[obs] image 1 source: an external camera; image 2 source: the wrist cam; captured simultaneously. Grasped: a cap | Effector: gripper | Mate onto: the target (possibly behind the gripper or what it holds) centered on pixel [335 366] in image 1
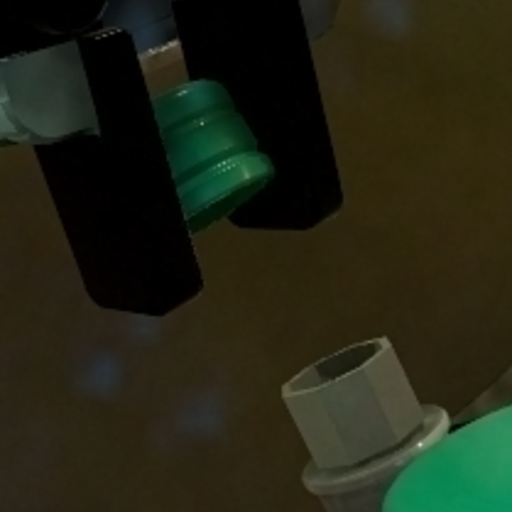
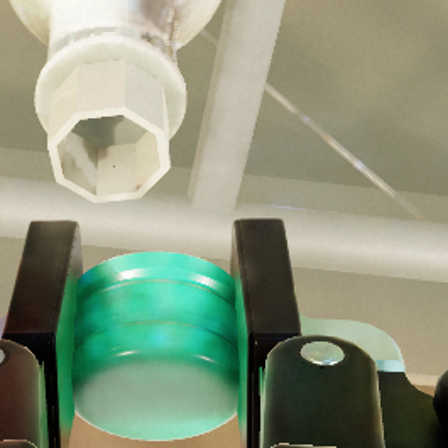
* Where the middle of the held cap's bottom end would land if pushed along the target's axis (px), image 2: [153, 171]
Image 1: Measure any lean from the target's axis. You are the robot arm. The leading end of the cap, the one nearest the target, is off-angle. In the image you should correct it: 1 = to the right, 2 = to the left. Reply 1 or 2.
2
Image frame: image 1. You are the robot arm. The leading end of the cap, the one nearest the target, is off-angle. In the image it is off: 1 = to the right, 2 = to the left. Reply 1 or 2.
1
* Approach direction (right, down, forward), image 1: [0.44, 0.87, 0.23]
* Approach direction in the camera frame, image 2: [0.02, -0.69, 0.72]
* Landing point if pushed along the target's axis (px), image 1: [292, 389]
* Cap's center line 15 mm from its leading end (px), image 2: [156, 391]
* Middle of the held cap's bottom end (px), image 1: [206, 217]
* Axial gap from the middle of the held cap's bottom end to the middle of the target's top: 30 mm
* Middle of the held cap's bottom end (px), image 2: [155, 302]
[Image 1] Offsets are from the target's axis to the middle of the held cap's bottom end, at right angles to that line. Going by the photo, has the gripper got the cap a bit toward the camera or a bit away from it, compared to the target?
A bit toward the camera, 2 mm.
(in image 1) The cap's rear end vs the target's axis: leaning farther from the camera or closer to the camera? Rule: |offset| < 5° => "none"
Farther
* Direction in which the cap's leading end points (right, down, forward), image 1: [0.52, 0.85, 0.09]
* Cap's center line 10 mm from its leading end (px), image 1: [171, 160]
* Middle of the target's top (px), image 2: [108, 156]
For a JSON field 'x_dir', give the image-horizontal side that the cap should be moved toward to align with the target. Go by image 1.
right
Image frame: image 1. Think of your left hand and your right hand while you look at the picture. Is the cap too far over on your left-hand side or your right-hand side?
It's too far over on the left-hand side.
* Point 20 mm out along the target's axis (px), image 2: [106, 240]
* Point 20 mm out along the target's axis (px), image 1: [280, 254]
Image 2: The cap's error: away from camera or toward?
Away from the camera.
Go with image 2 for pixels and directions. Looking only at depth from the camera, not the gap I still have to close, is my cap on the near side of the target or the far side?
It's on the far side.
